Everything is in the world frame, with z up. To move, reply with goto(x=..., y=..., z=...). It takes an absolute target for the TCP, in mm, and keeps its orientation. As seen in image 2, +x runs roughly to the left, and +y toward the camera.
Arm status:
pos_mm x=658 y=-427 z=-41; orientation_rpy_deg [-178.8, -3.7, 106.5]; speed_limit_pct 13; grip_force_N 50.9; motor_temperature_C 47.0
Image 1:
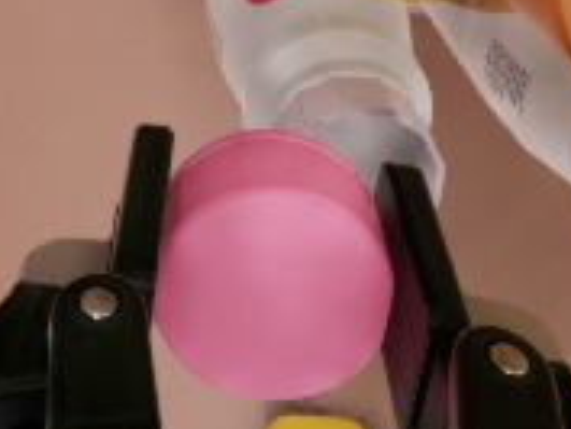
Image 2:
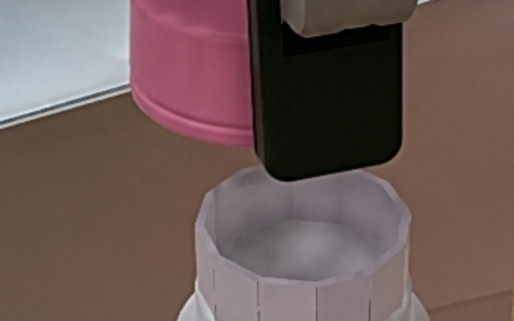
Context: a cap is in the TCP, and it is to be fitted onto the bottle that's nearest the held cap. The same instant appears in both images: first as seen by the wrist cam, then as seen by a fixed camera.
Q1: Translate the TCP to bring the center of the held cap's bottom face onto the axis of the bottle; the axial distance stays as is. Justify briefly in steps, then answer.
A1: Now at x=658 y=-427 z=-41
Move by x=-7 y=18 z=0
x: 658 - 7 = 651
y: -427 + 18 = -409
z: -41 + 0 = -41
=> goto(x=651, y=-409, z=-41)
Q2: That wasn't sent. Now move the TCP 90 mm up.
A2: goto(x=658, y=-427, z=49)
